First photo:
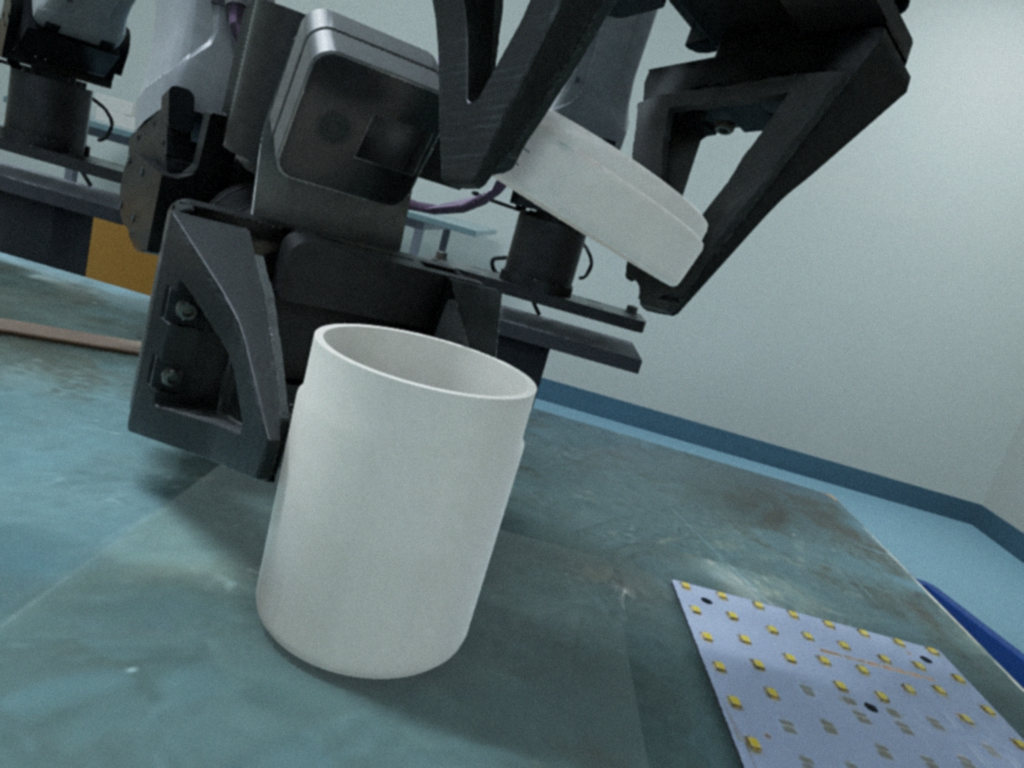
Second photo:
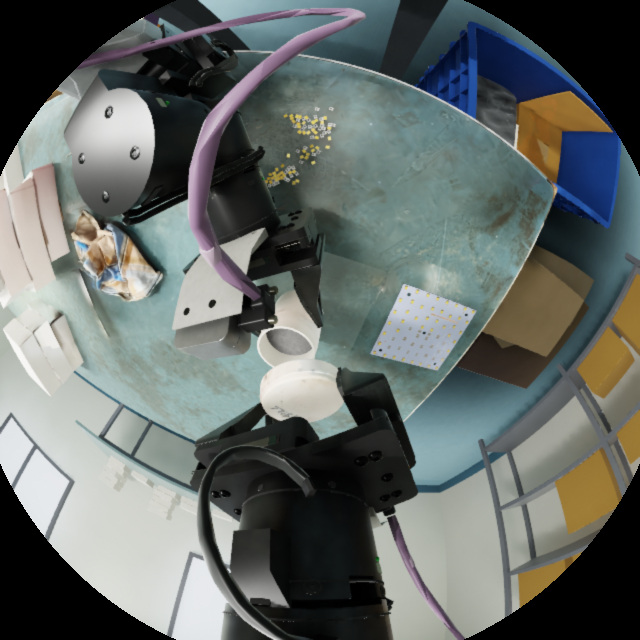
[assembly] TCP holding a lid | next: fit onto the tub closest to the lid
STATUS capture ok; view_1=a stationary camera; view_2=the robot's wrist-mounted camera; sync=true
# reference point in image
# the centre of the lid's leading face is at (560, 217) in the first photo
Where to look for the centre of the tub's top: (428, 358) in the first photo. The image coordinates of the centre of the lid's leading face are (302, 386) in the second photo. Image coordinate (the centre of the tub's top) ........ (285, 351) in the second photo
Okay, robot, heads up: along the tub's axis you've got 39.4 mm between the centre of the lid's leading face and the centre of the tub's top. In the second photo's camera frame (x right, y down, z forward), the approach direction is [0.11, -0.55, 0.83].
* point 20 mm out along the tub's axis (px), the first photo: (449, 275)
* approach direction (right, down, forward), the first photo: [-0.27, 0.94, 0.23]
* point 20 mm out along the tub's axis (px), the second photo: (280, 366)
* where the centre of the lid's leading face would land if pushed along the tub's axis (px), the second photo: (309, 352)
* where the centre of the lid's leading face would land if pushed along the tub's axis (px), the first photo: (514, 376)

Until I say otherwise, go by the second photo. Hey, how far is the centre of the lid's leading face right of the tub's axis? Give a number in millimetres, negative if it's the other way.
21

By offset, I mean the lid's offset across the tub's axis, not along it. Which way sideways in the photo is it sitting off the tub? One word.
right

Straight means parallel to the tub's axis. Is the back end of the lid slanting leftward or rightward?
It slants rightward.

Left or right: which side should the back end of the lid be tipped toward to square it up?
Left

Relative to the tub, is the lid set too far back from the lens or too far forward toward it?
Too far forward toward the lens, 6 mm.

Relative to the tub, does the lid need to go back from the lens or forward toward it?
Back from the lens, 6 mm.

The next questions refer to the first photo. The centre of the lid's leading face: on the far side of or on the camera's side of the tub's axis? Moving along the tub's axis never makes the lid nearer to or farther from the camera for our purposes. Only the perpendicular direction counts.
far side

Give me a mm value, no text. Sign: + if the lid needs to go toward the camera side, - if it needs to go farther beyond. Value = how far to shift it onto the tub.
5
